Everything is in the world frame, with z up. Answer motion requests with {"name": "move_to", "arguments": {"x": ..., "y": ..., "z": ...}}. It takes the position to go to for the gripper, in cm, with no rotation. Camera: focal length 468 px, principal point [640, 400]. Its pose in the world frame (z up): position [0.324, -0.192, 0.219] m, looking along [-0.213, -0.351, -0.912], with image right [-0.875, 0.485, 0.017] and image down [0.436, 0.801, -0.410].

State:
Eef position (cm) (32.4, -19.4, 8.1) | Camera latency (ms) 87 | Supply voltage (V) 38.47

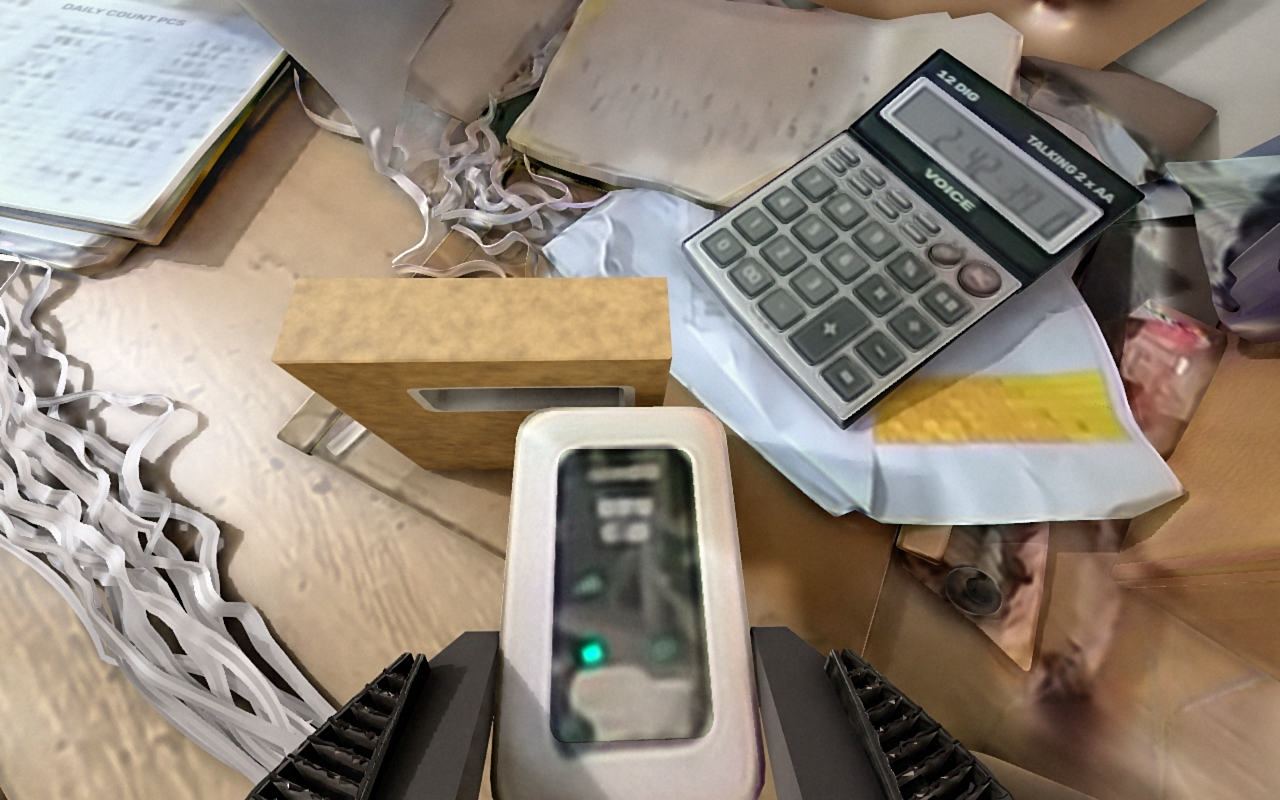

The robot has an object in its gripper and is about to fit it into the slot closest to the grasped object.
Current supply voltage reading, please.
38.47 V
